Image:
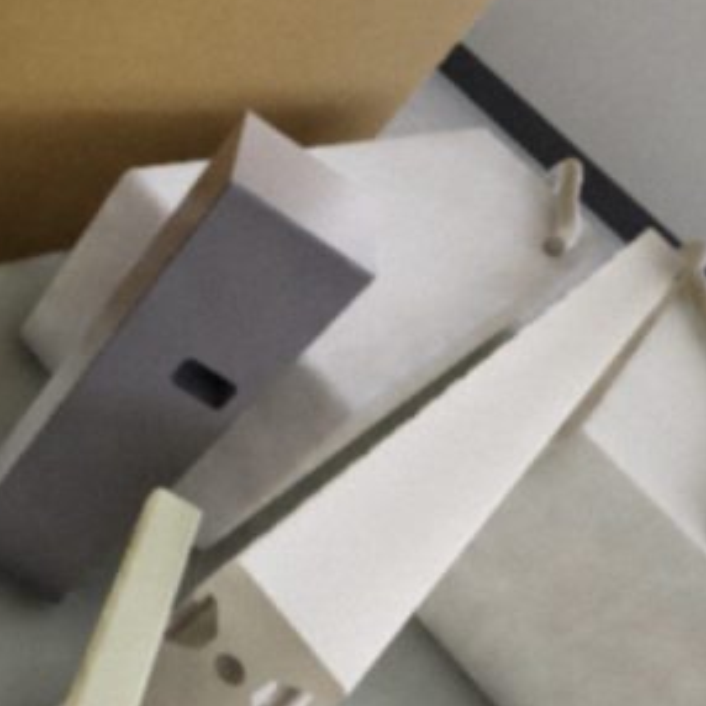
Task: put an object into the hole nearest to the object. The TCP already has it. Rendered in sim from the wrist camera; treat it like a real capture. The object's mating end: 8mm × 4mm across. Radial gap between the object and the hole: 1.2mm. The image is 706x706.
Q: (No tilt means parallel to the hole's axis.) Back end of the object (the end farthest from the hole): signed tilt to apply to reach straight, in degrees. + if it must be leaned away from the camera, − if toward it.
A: -3°
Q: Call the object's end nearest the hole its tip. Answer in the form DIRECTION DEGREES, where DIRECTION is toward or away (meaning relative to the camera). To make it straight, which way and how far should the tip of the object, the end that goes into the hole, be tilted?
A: away 3
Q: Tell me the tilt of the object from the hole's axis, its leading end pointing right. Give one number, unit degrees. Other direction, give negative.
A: 6
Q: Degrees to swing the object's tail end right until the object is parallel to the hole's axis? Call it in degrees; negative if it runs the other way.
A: 6
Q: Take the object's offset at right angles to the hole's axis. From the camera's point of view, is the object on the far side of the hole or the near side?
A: The far side
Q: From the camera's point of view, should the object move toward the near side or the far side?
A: Toward the near side.
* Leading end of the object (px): (175,503)
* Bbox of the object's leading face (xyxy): [147, 482, 205, 523]
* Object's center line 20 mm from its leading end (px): (137,608)
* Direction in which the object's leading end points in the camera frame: [0.30, -0.61, 0.73]
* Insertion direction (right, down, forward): [0.20, -0.60, 0.78]
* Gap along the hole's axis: 21 mm
